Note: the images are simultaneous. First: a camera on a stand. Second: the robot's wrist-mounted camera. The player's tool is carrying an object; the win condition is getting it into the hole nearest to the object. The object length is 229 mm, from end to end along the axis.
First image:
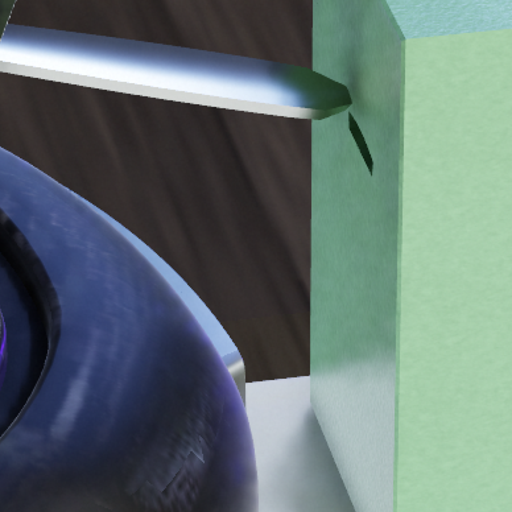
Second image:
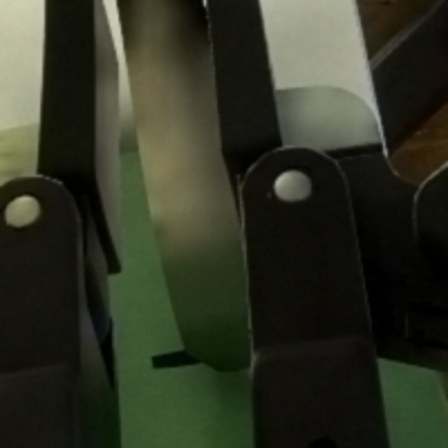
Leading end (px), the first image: (347, 97)
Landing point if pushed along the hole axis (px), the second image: (236, 370)

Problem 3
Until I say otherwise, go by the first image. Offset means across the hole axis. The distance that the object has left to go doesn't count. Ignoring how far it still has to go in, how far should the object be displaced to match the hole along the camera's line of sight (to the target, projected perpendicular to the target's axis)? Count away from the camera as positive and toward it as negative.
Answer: -2.6 mm

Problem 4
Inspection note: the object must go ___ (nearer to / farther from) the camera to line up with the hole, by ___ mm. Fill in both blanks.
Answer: Nearer to, 2.6 mm
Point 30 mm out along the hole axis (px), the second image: (166, 204)
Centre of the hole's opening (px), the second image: (200, 355)

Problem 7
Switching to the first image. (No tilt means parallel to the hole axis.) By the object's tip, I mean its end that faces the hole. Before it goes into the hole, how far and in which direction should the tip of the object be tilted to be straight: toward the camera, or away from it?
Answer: 6° toward the camera
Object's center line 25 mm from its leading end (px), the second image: (213, 262)
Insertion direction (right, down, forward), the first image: [0.98, -0.11, 0.15]
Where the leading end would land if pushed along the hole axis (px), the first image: (353, 97)
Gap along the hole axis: 1.0 mm
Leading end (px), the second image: (235, 365)
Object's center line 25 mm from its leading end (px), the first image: (209, 76)

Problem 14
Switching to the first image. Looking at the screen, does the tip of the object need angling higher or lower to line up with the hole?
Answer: Higher

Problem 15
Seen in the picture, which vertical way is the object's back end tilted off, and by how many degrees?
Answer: Up, 14°
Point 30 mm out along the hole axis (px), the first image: (189, 159)
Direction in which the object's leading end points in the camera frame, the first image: [0.96, 0.13, 0.26]
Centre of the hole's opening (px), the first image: (360, 141)
